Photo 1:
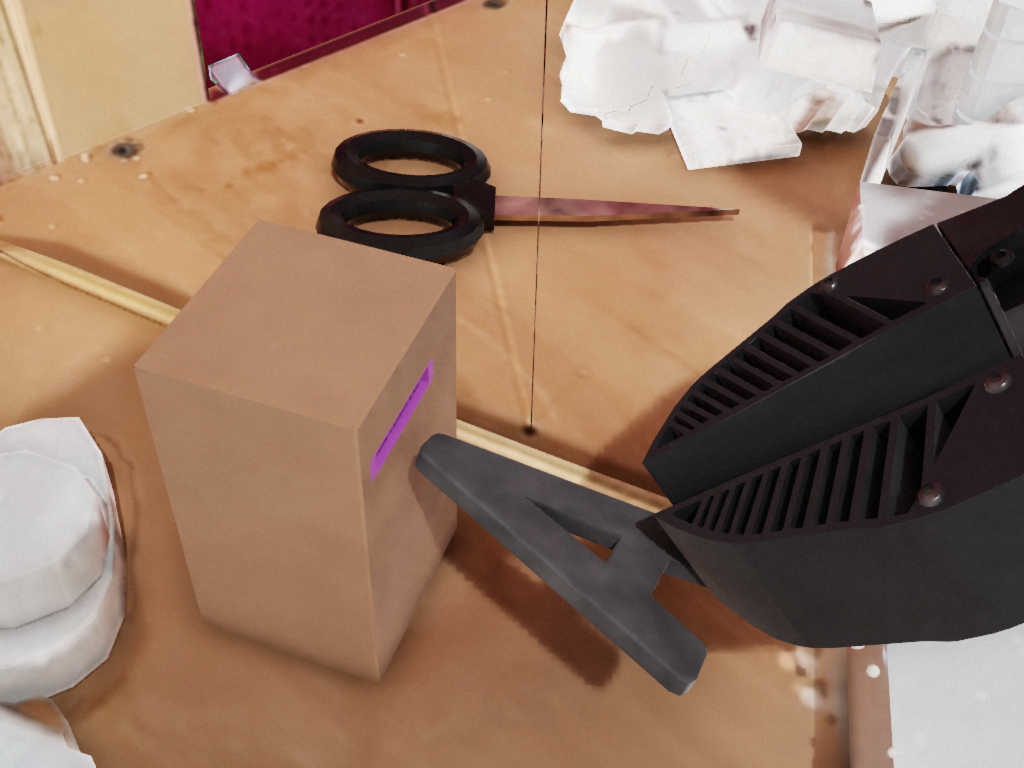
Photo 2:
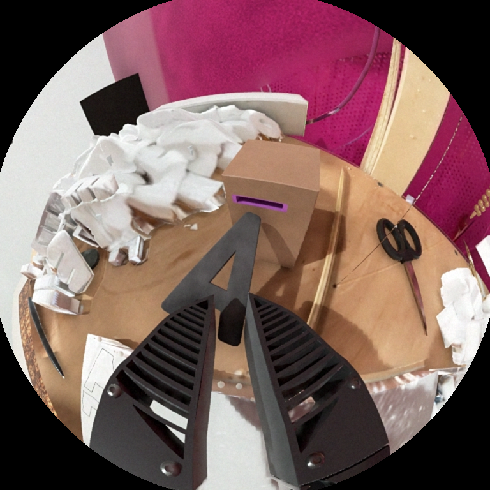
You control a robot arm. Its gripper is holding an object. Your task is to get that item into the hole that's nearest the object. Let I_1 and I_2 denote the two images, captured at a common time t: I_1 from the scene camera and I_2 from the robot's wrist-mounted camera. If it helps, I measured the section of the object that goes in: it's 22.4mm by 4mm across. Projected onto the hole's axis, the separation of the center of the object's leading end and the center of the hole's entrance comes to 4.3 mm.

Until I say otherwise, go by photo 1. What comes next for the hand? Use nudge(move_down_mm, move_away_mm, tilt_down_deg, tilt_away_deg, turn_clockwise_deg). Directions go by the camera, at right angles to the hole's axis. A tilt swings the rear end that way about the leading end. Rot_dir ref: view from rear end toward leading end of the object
nudge(-3.9, -2.6, -14, -4, -15)
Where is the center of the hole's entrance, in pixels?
(403, 418)
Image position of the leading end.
(423, 447)
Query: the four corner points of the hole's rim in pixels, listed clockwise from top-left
(428, 365), (428, 384), (376, 473), (374, 455)
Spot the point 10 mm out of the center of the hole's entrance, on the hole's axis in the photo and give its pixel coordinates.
(456, 433)
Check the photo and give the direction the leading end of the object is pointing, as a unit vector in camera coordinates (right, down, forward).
[-0.86, -0.49, 0.17]
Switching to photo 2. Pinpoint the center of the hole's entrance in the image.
(259, 202)
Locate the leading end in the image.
(254, 215)
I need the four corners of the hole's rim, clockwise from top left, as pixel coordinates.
(235, 195), (283, 204), (282, 211), (236, 202)
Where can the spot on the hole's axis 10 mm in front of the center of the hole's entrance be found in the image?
(252, 218)
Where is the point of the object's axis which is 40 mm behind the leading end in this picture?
(215, 292)
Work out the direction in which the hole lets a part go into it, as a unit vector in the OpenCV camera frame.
[0.31, -0.82, 0.48]
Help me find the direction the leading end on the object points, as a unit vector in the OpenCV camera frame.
[0.43, -0.87, 0.26]
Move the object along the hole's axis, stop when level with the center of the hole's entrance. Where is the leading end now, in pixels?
(256, 208)
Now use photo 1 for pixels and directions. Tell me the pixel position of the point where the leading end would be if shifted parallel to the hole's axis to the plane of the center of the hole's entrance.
(400, 440)
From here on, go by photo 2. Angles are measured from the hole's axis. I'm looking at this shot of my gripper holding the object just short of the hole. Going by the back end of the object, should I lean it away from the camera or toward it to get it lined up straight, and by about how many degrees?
Toward the camera, 13.6°
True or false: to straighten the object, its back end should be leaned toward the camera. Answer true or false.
true
